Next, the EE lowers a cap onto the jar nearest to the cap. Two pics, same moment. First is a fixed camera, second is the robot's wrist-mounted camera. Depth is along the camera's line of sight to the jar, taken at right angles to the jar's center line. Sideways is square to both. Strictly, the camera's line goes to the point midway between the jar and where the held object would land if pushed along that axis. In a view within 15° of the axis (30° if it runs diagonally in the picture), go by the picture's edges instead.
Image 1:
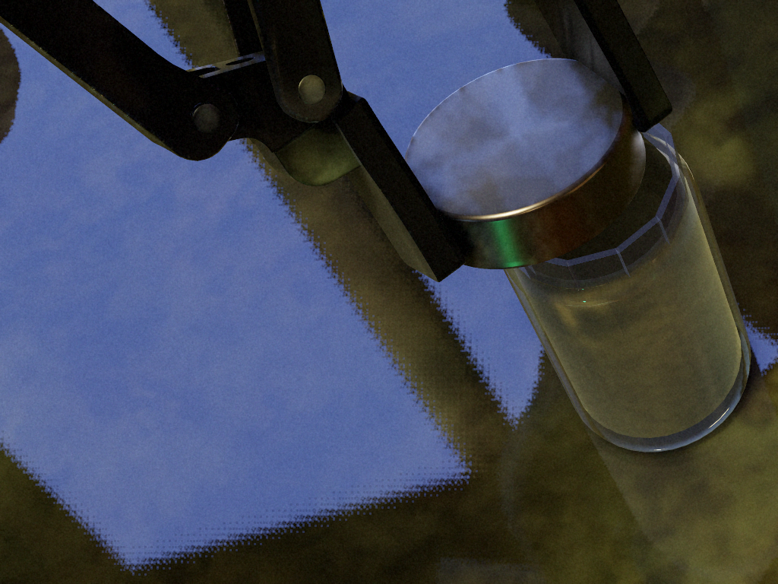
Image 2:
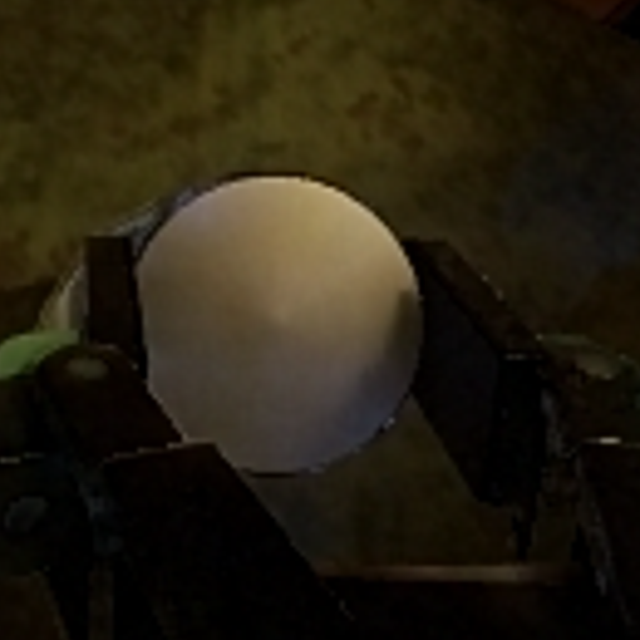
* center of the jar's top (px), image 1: (579, 179)
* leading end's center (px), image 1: (532, 184)
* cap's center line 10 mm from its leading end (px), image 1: (516, 145)
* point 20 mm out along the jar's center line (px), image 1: (553, 119)
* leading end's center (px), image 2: (259, 314)
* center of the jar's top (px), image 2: (194, 312)
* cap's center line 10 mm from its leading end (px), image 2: (271, 320)
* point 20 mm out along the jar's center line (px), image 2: (224, 295)
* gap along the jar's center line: 7.1 mm
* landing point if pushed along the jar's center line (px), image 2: (247, 319)
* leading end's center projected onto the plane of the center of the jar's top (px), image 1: (541, 204)
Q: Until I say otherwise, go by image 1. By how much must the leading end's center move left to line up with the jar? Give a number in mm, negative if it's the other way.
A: -8.7
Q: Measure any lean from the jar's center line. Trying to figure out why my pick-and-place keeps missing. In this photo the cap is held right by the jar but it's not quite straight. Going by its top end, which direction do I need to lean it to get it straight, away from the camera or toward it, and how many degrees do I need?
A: Toward the camera, 13°
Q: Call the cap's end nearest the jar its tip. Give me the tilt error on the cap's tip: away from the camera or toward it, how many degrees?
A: Toward the camera, 13°
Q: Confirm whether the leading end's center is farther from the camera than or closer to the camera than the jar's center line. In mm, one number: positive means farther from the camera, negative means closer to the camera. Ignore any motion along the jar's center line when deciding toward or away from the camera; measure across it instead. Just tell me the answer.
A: -1.6
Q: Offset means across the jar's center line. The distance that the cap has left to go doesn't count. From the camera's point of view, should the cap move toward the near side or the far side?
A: Toward the far side.
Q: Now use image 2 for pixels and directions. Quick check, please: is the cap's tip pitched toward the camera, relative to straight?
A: No
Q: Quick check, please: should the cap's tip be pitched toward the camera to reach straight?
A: Yes
